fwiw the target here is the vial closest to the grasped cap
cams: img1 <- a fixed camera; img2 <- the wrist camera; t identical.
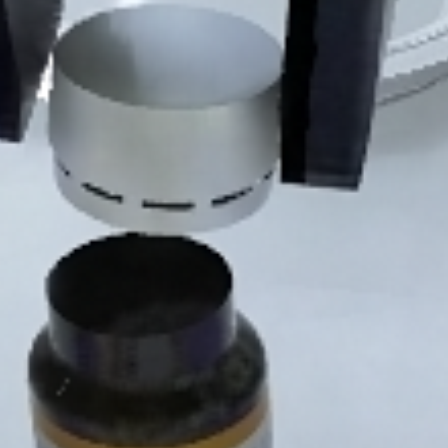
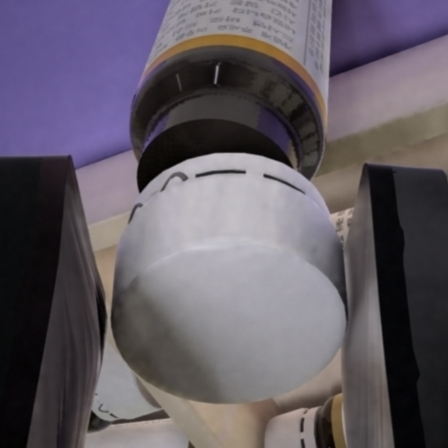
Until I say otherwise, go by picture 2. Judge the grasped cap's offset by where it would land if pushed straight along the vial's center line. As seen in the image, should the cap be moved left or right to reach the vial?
Left
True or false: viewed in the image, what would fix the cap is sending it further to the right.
False
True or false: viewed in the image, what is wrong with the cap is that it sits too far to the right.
True
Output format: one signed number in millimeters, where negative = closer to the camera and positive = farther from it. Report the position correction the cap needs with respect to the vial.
2.6
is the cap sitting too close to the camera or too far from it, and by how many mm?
too close to the camera, 2.6 mm
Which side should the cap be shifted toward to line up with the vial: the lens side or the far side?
the far side
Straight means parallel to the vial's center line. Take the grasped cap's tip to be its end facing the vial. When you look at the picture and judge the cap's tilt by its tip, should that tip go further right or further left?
The tip should go further right.
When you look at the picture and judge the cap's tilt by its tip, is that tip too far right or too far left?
The tip is too far left.
